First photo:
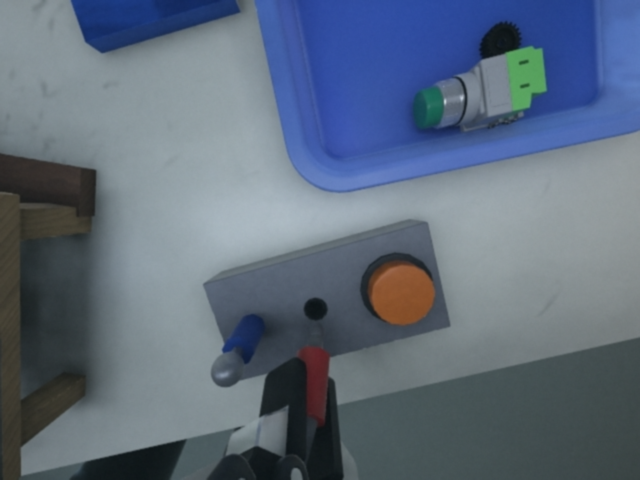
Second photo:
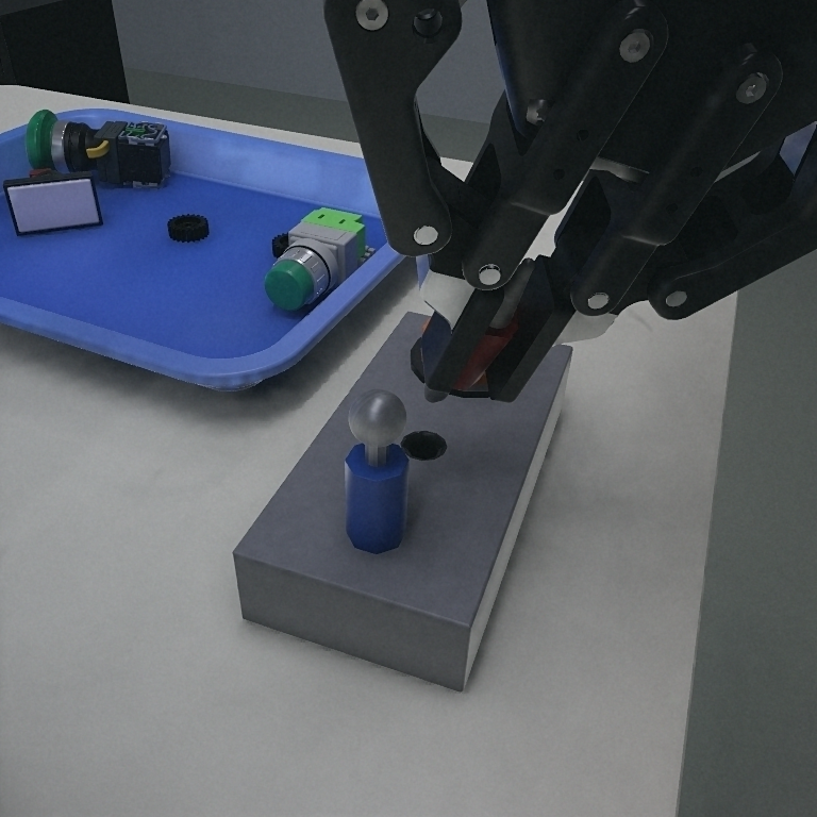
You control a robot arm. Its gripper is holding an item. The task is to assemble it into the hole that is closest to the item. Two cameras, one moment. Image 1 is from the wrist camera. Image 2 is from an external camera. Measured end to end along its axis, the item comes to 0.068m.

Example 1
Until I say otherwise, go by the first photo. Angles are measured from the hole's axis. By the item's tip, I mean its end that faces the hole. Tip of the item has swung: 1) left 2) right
2

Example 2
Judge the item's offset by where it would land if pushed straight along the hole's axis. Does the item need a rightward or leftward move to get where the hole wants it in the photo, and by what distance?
Leftward, 1.8 mm

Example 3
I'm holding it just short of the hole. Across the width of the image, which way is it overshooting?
To the right.

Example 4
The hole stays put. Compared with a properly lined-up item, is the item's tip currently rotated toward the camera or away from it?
The tip is rotated 28° toward the camera.

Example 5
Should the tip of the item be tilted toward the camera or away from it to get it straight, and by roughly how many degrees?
Away from the camera, 28°
